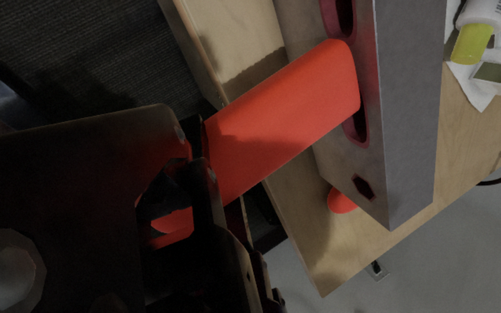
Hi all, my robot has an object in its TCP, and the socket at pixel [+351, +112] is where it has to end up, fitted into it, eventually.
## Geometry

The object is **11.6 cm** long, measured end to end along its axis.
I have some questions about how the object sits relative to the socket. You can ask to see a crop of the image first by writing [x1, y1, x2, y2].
[160, 0, 440, 280]
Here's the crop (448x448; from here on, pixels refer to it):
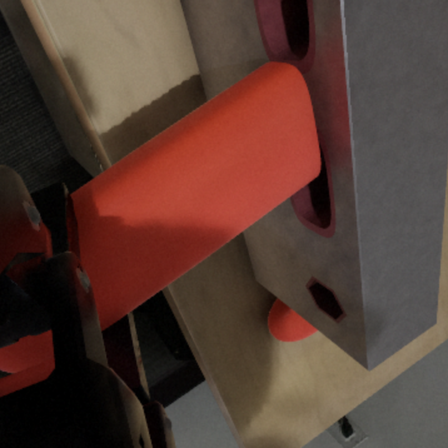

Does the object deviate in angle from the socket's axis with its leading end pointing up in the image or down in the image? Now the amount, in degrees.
Up, 4°

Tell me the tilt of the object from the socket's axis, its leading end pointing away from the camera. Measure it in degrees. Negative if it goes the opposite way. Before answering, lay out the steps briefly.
Leading end at (292, 122)
50 mm back along its center line: (166, 210)
If it were straight, that would be at (159, 200)
The difference has a component of 0.4 px closer to the camera
At about 0.84 px/mm, that's 0.4 / 0.84 = 0.5 mm
Its tail end leans asin(0.5 / 50) = 1° that way, so its leading end points farther from the camera
=> 1

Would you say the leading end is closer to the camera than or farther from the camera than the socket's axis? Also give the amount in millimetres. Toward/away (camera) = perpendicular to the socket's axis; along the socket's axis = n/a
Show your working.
Leading end at (292, 122), socket at (307, 179)
Gap along the axis ≈ 4.4 mm
Pushed straight in, it lands at (303, 116)
Its miss has a component of 29.0 px closer to the camera
Scale that way ≈ 1.74 px/mm
Offset = 29.0 / 1.74 = 16.7 mm
=> Closer, 16.7 mm
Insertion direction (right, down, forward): [0.85, -0.51, 0.16]
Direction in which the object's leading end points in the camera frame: [0.81, -0.57, 0.16]
